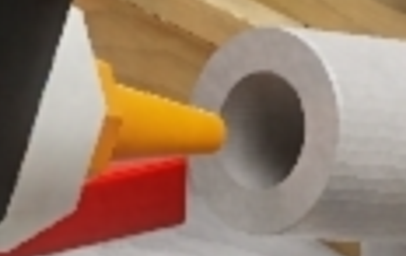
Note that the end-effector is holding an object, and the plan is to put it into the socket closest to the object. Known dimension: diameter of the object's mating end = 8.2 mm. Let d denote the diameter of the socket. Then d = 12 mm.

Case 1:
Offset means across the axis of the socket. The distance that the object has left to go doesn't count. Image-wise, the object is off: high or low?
Low

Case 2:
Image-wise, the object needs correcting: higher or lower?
Higher

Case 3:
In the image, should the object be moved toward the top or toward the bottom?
Top

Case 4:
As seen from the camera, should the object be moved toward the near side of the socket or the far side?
near

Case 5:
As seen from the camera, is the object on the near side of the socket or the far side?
far

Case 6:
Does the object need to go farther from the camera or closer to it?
Closer to the camera, by 3 mm.
